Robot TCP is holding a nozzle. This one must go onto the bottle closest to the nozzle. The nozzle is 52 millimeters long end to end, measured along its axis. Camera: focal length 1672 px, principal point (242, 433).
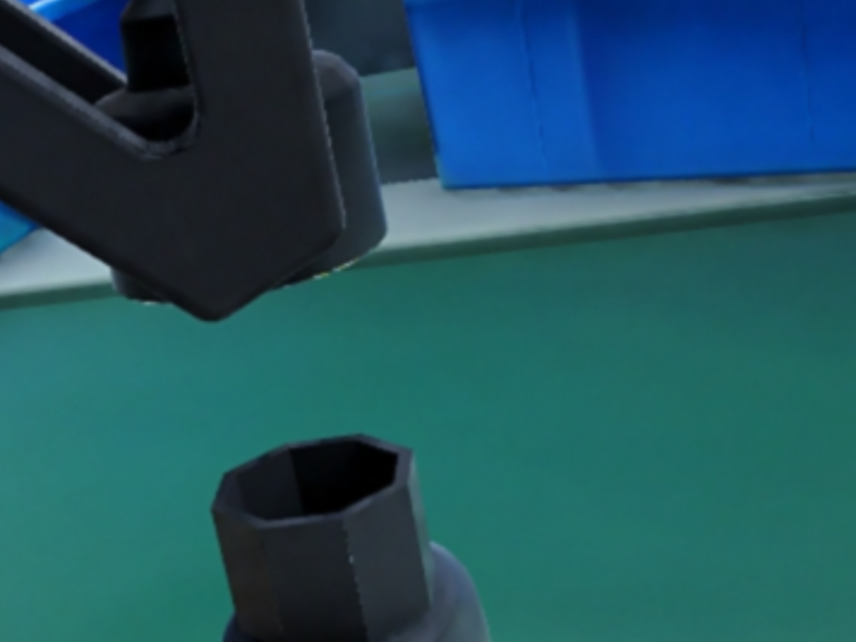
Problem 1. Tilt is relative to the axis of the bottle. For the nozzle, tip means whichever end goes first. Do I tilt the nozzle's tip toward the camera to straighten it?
No.

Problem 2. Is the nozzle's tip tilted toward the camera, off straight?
Yes.

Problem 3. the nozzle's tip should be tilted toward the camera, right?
no

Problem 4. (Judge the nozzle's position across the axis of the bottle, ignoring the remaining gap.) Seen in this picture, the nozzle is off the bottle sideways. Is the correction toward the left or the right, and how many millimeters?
Toward the right, 1 mm

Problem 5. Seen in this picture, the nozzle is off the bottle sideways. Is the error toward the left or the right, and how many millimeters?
Toward the left, 1 mm

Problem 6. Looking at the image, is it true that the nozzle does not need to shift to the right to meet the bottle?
No
